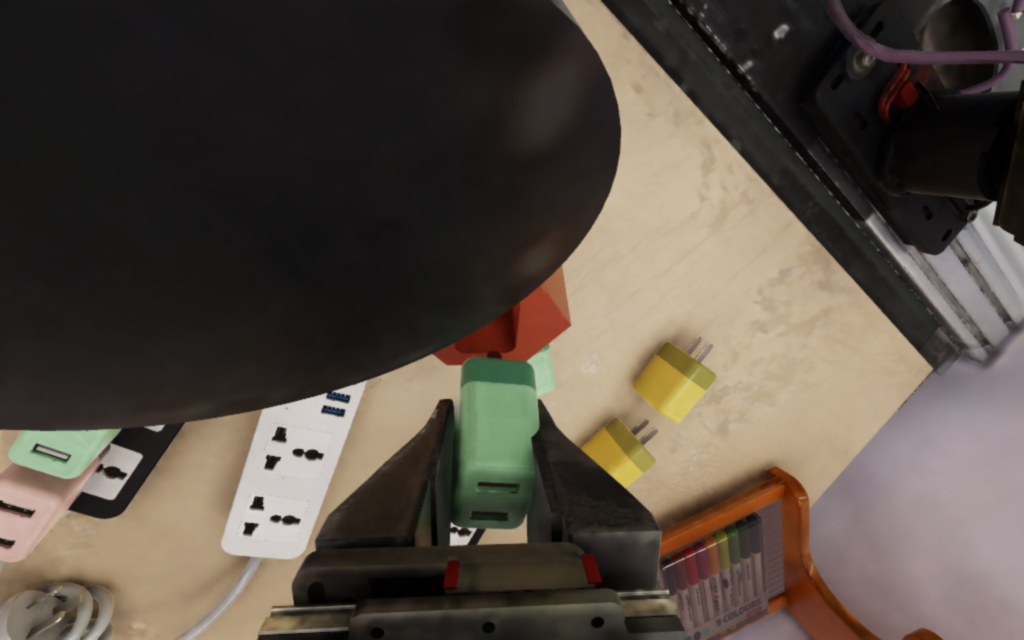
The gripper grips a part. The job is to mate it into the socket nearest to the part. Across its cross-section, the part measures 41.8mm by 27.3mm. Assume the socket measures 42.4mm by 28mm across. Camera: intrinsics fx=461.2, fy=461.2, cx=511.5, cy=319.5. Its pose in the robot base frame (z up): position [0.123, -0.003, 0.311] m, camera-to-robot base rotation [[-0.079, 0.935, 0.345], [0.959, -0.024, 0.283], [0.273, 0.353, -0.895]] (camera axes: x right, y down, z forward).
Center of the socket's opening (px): [485, 327]
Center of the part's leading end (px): [491, 362]
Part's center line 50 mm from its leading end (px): [493, 469]
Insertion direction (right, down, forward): [-0.05, -0.81, 0.58]
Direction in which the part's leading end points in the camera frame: [-0.04, -0.65, 0.76]
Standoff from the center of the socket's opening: 15 mm
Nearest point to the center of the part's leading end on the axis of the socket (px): [486, 358]
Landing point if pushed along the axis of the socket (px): [490, 332]
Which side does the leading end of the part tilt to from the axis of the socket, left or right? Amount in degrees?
Right, 1°
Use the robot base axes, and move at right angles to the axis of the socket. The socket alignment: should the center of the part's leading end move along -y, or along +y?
-y
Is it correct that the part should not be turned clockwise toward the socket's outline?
Yes
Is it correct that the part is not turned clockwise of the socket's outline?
No
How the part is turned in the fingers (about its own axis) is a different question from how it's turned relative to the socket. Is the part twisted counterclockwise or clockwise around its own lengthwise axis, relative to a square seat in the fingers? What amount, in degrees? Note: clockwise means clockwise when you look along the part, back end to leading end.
Clockwise, 9°
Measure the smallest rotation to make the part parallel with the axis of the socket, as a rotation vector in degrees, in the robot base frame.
[-2, 13, 3]
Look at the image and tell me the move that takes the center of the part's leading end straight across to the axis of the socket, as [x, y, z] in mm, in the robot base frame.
[-2.9, -2.8, 1.5]
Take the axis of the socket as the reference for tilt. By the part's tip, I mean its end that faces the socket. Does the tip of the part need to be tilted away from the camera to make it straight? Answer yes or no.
no
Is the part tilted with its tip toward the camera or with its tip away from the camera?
It's tilted 14° with its tip away from the camera.
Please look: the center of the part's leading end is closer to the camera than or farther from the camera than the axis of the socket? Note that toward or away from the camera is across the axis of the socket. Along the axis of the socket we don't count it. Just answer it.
Farther
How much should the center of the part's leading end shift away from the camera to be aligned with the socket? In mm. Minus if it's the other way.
-4
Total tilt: 14°
